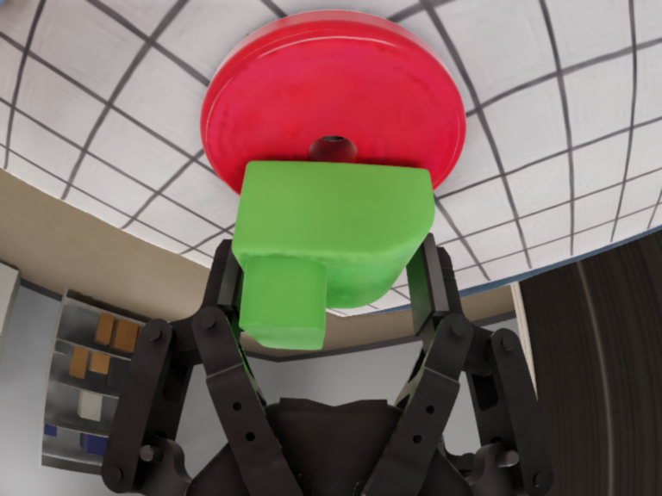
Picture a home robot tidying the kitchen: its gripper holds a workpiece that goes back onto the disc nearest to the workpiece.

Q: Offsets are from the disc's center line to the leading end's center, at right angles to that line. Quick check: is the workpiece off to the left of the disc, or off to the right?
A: It's off to the right.

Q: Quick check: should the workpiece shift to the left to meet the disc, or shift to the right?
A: It should shift to the left.

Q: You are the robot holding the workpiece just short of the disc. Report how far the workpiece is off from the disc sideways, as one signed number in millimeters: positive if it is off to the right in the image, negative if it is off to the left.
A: +0.9 mm

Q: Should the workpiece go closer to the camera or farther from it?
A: Closer

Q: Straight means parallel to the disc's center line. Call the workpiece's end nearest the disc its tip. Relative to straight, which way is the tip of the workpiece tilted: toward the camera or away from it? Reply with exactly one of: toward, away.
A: toward

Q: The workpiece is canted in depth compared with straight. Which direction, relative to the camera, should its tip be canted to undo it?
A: Away from the camera
